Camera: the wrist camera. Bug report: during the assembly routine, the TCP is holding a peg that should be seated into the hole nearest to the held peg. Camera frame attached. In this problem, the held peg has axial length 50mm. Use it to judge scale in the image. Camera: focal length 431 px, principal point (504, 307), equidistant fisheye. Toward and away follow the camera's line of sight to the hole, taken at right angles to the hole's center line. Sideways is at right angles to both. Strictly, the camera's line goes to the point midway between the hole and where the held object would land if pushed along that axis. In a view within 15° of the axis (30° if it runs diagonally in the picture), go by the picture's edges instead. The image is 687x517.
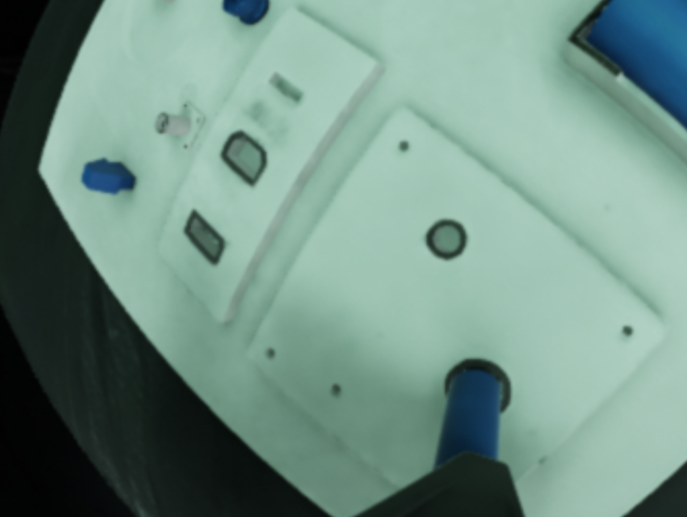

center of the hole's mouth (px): (478, 390)
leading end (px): (475, 388)
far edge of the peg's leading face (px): (467, 406)
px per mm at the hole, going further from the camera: 2.7
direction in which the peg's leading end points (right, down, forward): [0.02, -0.46, 0.89]
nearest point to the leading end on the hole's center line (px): (474, 400)
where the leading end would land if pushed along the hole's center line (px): (479, 378)
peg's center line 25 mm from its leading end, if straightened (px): (459, 427)

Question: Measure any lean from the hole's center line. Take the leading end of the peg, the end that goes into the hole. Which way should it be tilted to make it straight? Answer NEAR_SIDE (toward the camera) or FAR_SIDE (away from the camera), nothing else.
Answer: FAR_SIDE

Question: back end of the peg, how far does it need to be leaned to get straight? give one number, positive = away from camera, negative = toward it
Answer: -11.8°

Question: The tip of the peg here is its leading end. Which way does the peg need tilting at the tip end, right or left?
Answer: Right

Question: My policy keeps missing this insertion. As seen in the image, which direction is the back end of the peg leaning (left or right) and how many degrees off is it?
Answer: Right, 9.1 degrees

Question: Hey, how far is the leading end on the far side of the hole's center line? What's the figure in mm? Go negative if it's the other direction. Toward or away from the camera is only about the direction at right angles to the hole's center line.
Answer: -4
